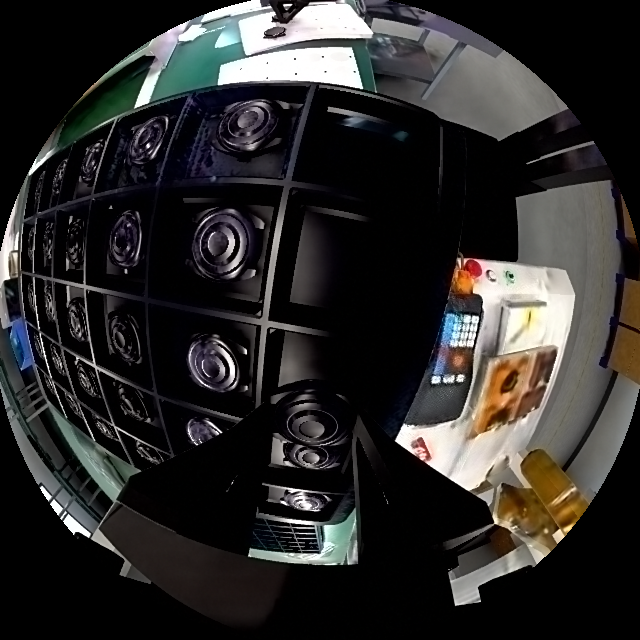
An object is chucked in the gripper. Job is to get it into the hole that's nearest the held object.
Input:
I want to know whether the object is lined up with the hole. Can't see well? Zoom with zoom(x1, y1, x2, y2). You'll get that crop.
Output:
zoom(180, 240, 460, 520)
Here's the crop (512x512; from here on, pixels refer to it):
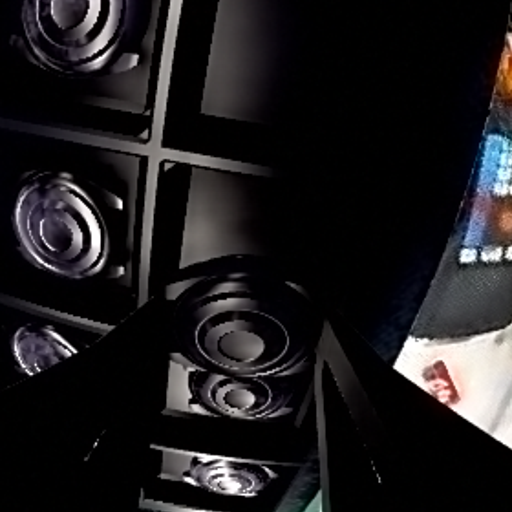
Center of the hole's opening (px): (271, 281)
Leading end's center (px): (244, 311)
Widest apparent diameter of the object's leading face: 150 px
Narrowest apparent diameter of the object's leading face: 106 px
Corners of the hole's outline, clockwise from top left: (160, 159), (416, 202), (354, 365), (146, 338)
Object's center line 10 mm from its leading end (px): (242, 338)
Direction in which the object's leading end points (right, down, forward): [0.03, -0.36, 0.93]
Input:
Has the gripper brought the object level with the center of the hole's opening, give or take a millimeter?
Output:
No
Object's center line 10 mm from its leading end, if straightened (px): (243, 335)
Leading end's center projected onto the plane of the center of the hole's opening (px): (245, 290)
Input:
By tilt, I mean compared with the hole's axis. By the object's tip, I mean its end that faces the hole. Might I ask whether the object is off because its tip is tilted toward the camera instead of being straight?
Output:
Yes
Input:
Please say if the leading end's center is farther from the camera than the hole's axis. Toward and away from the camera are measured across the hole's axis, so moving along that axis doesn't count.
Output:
Yes
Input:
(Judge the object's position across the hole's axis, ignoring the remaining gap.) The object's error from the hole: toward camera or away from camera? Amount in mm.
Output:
Away from camera, 3.2 mm.
